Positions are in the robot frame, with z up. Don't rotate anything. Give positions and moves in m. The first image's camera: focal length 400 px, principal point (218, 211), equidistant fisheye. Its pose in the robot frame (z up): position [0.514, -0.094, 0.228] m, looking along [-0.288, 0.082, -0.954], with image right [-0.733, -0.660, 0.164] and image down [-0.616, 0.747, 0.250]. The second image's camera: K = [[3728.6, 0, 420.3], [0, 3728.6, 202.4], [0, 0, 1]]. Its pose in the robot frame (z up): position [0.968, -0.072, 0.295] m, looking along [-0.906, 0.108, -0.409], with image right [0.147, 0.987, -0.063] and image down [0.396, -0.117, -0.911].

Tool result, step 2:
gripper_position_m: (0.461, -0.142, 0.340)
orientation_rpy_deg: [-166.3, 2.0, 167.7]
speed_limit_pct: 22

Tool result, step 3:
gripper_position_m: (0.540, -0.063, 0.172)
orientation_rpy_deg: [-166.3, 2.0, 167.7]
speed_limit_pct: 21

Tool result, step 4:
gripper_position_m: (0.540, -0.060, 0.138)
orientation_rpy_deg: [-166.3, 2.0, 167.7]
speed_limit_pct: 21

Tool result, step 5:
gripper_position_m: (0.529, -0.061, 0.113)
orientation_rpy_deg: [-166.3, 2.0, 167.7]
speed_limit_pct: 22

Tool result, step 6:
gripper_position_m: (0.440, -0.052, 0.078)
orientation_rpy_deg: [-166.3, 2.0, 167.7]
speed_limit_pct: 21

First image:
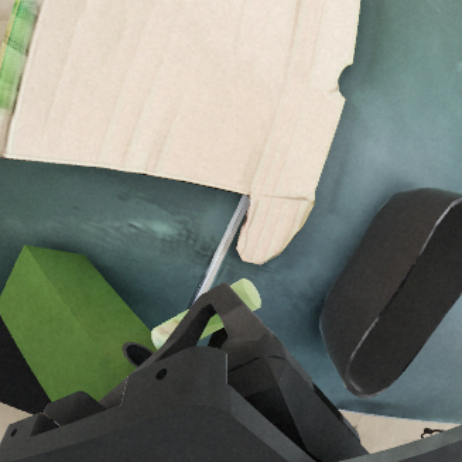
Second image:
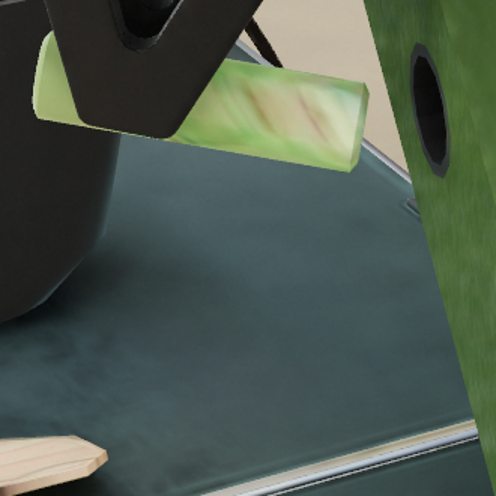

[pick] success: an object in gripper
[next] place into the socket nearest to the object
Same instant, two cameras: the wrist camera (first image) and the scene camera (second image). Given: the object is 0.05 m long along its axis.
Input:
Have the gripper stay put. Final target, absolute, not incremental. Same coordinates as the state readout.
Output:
(0.440, -0.052, 0.078)
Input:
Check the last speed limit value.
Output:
21%
